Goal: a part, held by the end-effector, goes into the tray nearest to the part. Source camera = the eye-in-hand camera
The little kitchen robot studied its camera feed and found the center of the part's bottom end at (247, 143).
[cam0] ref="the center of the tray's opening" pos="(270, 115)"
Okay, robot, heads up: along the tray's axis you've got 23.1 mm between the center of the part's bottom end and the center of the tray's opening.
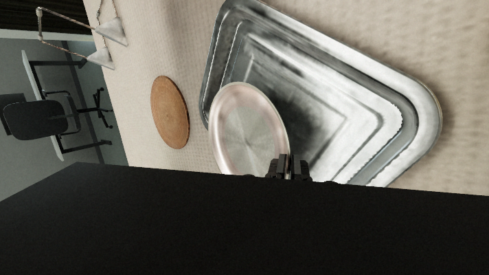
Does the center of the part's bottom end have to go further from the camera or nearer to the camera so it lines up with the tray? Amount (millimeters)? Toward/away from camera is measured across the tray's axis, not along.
28.5 mm nearer
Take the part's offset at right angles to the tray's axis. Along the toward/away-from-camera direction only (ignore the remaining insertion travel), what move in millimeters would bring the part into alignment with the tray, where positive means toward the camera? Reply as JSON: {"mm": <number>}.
{"mm": 28.5}
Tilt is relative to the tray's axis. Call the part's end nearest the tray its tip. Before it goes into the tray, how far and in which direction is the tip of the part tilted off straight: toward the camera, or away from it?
5° toward the camera
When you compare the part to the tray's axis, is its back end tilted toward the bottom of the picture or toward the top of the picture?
Up
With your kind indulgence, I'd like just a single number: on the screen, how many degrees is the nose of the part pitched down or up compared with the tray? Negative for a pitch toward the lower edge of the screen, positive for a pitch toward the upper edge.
-2°
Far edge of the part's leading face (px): (223, 150)
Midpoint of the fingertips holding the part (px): (288, 166)
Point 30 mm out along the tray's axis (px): (253, 120)
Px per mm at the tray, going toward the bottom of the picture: 0.9
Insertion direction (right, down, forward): [0.70, -0.27, 0.66]
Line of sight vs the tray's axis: 38 deg
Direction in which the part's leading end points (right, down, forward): [0.77, -0.25, 0.59]
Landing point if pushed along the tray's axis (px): (259, 139)
